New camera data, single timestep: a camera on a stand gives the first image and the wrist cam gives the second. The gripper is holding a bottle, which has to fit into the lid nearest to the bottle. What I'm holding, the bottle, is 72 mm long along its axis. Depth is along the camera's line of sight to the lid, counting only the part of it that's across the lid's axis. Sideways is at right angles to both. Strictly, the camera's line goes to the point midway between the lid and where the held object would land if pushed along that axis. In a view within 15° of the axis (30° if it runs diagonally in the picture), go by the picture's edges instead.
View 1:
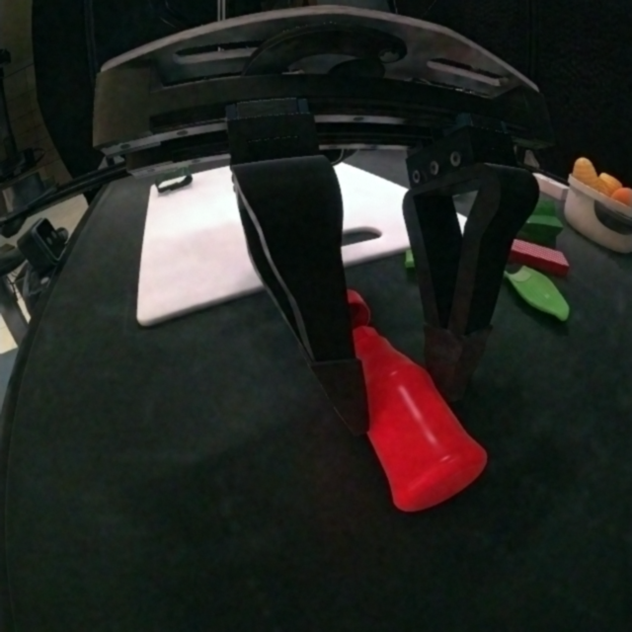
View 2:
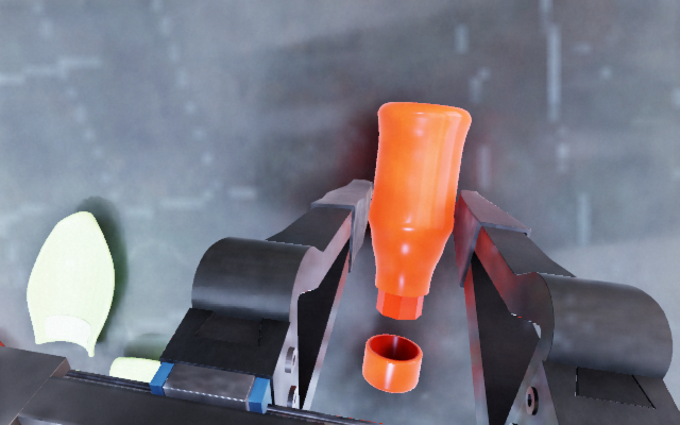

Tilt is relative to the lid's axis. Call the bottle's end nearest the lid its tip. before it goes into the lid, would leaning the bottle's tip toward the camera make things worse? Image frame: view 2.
yes
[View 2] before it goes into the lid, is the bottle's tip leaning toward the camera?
yes
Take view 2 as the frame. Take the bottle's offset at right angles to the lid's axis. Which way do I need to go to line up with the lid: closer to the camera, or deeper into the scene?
Closer to the camera.
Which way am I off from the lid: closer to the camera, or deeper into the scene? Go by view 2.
Deeper into the scene.
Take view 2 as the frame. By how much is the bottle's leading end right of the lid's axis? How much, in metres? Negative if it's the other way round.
-0.0004
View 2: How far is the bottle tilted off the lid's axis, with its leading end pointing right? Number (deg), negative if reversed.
1
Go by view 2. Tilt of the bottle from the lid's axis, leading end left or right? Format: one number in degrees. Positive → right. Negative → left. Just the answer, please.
1
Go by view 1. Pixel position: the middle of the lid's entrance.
(349, 320)
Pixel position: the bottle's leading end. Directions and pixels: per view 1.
(360, 340)
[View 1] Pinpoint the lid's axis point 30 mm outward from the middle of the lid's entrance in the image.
(375, 362)
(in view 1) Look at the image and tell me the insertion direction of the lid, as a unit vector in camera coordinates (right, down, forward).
[-0.24, -0.52, 0.82]
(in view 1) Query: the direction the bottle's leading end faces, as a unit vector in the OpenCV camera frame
[-0.26, -0.54, 0.80]
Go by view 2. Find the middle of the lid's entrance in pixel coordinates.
(394, 347)
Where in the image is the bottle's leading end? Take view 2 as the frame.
(398, 311)
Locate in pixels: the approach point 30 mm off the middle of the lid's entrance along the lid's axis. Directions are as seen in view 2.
(406, 268)
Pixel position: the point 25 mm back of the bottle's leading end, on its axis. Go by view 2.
(407, 243)
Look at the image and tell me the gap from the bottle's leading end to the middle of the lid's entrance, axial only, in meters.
0.0129
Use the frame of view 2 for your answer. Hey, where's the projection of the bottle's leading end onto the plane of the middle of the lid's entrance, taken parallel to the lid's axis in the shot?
(393, 344)
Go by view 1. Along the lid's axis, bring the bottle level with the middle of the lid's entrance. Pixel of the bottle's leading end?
(350, 324)
